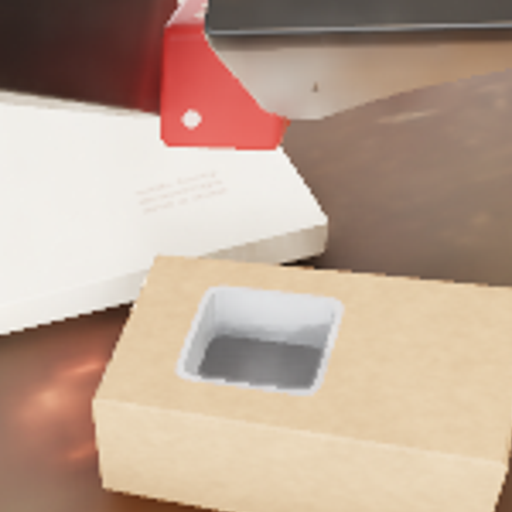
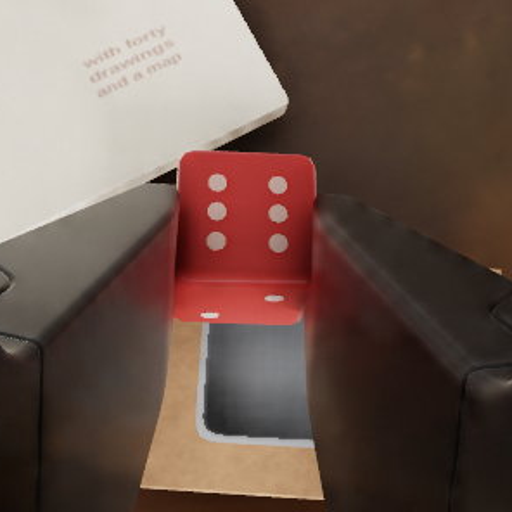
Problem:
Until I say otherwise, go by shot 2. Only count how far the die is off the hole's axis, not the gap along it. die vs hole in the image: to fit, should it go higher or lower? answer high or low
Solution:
low
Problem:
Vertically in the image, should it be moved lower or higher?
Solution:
Lower
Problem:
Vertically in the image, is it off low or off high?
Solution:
High
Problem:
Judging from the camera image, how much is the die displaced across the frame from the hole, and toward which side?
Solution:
5.9 mm toward the left
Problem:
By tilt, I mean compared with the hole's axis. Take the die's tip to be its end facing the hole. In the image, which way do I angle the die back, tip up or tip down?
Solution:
Tip up
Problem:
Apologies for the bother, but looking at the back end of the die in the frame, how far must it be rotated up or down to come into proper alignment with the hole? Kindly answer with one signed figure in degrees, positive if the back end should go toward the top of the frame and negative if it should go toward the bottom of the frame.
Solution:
-11°
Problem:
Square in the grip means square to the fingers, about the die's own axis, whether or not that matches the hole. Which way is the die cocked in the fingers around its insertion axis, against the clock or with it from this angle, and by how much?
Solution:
Against the clock, 2°
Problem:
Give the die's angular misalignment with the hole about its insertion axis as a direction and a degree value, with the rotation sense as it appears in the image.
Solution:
anticlockwise 2 deg
